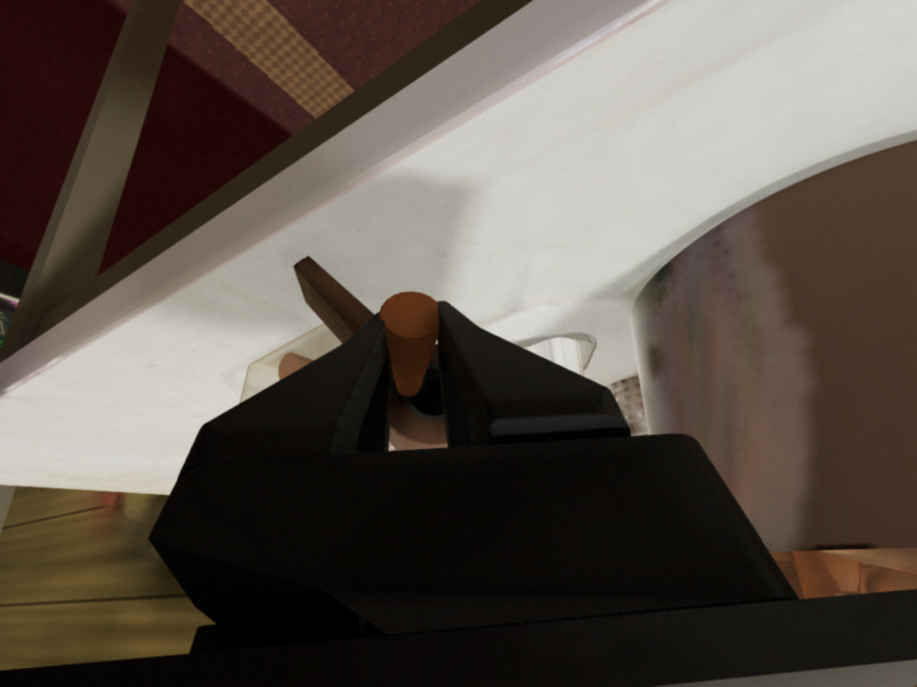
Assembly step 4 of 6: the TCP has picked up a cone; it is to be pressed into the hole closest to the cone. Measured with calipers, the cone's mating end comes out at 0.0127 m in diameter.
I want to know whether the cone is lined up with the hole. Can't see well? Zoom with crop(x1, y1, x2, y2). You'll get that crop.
crop(300, 270, 460, 430)
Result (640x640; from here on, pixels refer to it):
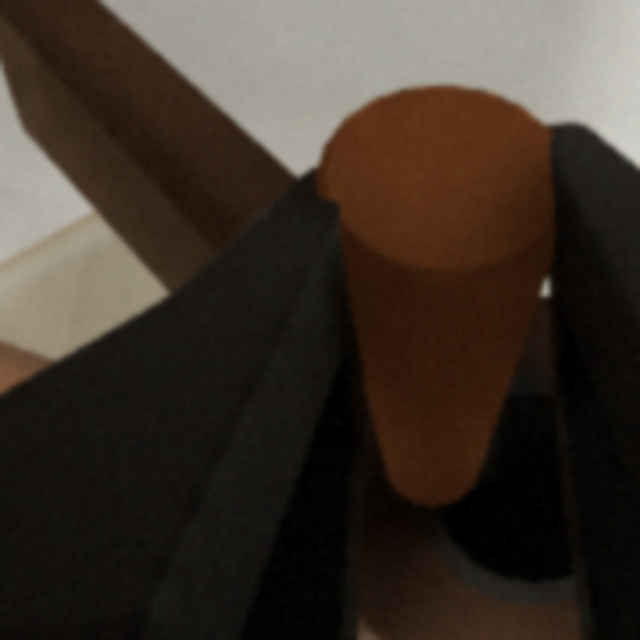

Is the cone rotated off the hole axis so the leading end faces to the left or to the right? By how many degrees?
Right, 2 deg

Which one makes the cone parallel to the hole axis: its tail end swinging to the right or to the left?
Right

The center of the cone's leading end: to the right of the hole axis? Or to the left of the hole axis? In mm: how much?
Left, 8.7 mm

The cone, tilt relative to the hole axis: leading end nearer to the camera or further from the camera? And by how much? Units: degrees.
Nearer, 10 deg

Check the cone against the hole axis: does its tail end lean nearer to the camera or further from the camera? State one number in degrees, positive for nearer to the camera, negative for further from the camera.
-10

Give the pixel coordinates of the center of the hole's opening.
(534, 485)

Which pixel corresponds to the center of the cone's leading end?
(432, 472)

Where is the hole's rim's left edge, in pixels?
(435, 472)

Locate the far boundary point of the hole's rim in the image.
(546, 394)

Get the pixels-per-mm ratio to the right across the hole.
11.6

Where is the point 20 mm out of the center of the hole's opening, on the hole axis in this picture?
(553, 398)

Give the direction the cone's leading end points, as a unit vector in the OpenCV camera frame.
[-0.11, 0.58, 0.81]

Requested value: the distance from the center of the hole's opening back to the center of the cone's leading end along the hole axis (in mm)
1.3 mm

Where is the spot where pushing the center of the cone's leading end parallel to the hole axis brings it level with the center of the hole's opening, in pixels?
(432, 478)
